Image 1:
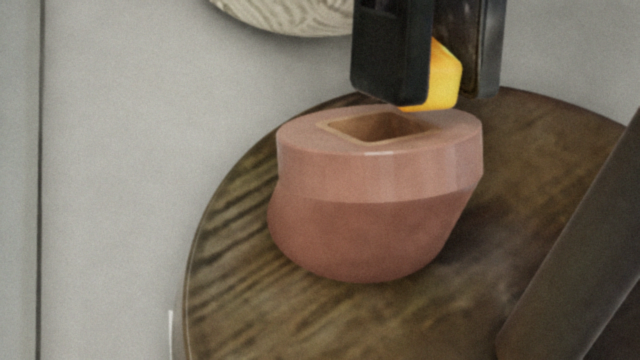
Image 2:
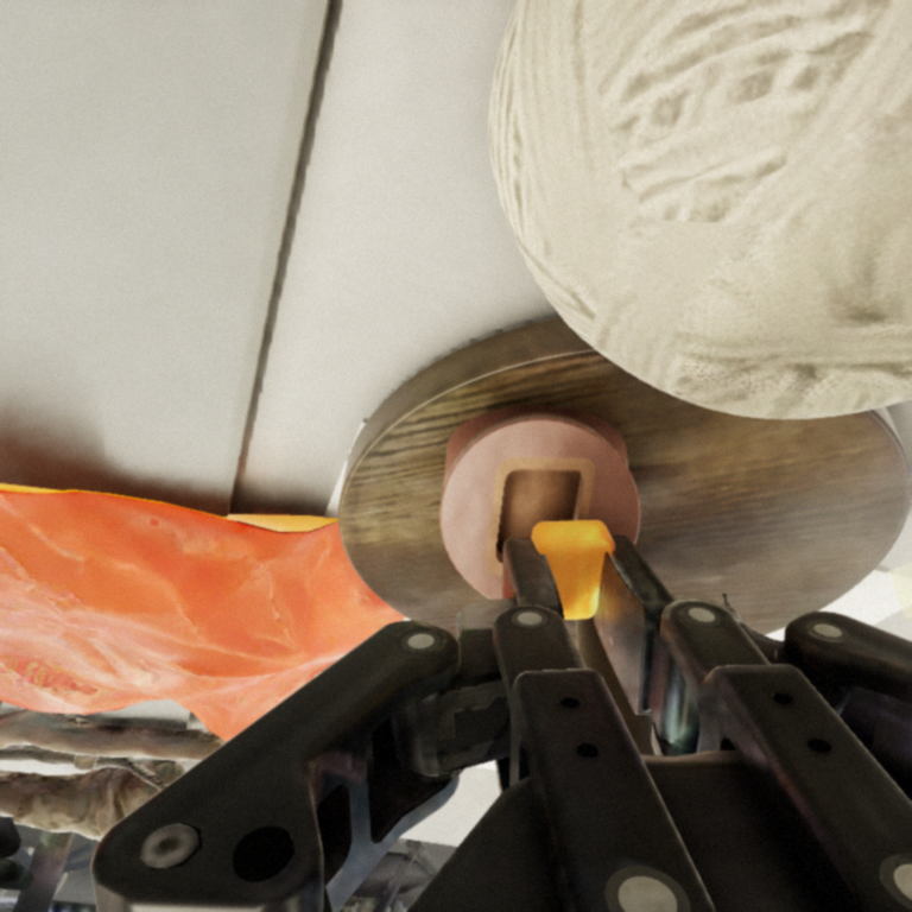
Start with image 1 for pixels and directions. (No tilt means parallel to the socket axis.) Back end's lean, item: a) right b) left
a
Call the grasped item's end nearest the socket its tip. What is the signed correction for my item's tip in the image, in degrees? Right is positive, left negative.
14°
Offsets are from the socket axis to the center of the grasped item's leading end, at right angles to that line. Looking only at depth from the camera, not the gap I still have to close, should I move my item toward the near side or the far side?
Toward the far side.
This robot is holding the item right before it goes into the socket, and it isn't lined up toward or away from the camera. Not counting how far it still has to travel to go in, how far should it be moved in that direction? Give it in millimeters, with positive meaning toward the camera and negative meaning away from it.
-3 mm
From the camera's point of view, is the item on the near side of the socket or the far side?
The near side.
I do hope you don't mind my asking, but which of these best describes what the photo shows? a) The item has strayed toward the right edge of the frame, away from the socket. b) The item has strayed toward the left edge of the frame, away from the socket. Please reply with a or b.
a
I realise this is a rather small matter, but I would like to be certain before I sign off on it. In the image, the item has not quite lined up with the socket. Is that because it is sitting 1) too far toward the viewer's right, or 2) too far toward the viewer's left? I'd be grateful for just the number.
1
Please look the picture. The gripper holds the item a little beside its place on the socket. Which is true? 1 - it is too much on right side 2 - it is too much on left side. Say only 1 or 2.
1
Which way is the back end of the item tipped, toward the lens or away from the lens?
Toward the lens
